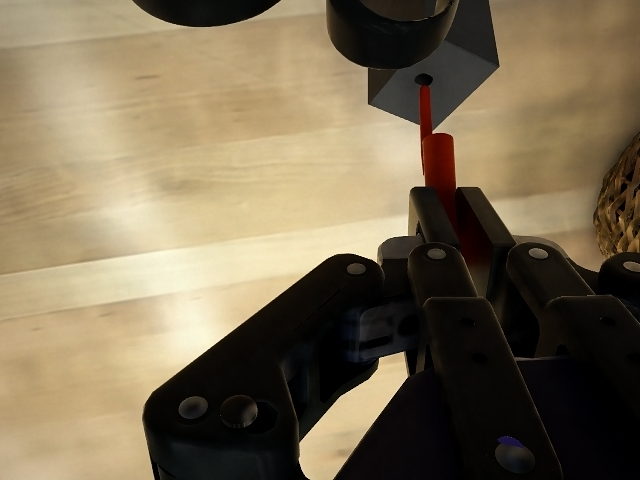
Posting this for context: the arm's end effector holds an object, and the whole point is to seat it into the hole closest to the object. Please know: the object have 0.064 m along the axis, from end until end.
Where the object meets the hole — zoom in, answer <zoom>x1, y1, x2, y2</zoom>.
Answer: <zoom>370, 60, 480, 170</zoom>
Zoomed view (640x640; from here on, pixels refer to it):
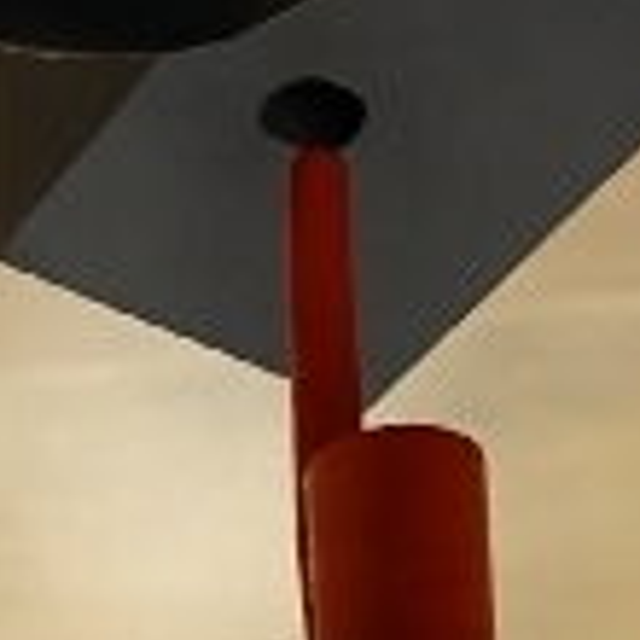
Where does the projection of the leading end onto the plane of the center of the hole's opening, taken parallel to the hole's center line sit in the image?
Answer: (314, 116)
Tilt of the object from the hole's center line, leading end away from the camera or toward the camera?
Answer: toward
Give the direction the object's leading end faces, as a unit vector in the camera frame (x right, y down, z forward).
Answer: [0.02, -0.95, 0.33]
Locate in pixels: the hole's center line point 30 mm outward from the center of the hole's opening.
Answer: (341, 521)
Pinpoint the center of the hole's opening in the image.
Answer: (313, 115)
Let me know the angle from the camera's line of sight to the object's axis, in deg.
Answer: 55.9°
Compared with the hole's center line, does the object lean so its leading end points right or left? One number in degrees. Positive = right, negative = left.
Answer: +0.9
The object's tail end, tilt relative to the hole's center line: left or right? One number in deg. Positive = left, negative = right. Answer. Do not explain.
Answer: +0.9
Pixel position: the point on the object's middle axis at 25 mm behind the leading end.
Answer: (337, 542)
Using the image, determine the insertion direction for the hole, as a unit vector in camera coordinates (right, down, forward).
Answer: [0.04, -0.86, 0.50]
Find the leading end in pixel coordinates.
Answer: (317, 153)
